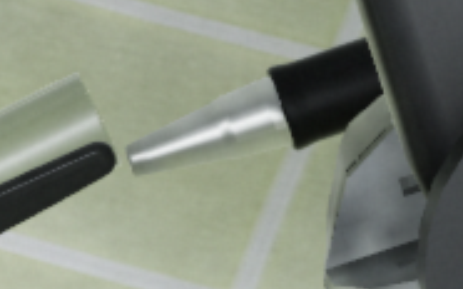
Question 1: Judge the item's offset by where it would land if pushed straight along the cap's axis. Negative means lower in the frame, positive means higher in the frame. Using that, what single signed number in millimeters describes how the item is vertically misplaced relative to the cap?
-5.0 mm

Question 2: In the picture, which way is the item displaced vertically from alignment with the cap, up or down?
Down

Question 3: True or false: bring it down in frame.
False

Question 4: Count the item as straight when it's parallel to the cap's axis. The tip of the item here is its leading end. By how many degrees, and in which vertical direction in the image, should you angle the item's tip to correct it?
7.2° down

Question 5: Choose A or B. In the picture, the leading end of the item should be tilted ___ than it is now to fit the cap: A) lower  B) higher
A

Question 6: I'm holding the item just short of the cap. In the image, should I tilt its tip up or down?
Down
